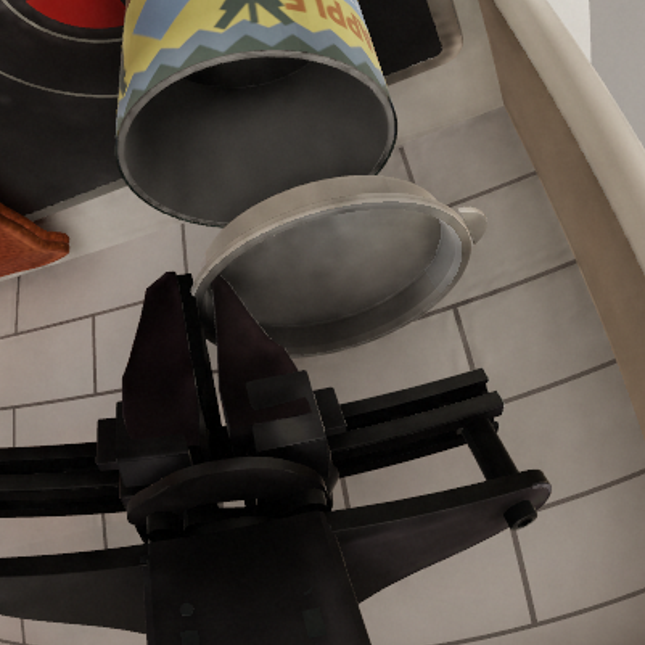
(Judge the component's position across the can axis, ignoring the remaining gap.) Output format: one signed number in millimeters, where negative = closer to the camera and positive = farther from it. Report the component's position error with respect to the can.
19.9
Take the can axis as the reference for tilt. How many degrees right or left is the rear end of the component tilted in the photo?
5° right.
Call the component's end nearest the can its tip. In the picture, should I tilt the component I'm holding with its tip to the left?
No
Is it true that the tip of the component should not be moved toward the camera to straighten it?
No
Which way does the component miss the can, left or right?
right
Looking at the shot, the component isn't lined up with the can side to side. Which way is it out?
Right
